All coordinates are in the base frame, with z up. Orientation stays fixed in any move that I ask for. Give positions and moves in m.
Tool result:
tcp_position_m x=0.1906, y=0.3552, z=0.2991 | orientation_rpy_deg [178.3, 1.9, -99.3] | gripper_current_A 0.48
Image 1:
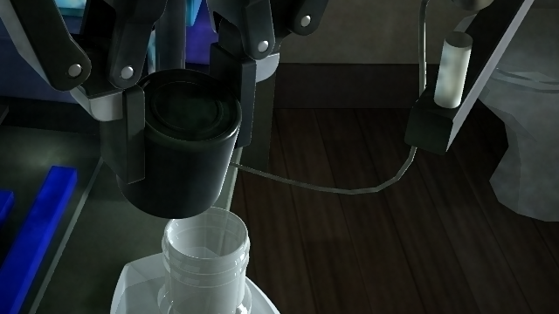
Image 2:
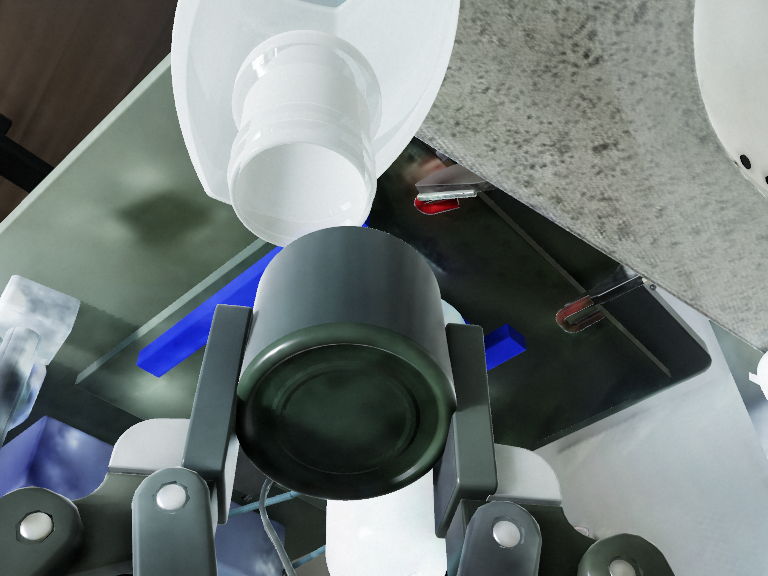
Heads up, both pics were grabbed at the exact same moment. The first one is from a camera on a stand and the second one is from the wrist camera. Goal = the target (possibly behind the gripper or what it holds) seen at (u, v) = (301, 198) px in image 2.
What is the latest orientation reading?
[178.3, 1.9, -99.3]
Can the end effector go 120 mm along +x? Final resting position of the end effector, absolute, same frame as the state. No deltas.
x=0.3106, y=0.3552, z=0.2991
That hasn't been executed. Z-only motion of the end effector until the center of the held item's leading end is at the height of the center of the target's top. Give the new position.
x=0.1906, y=0.3552, z=0.2723
